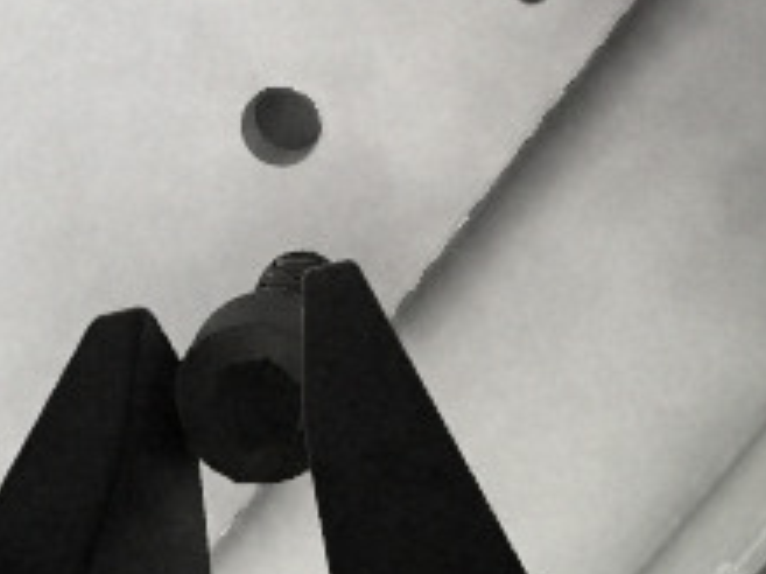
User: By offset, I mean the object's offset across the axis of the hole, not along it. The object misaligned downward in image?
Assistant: Yes
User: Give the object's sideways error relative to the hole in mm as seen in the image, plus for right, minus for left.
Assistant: +6.2 mm
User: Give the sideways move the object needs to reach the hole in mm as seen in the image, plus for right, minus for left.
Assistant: -6.2 mm
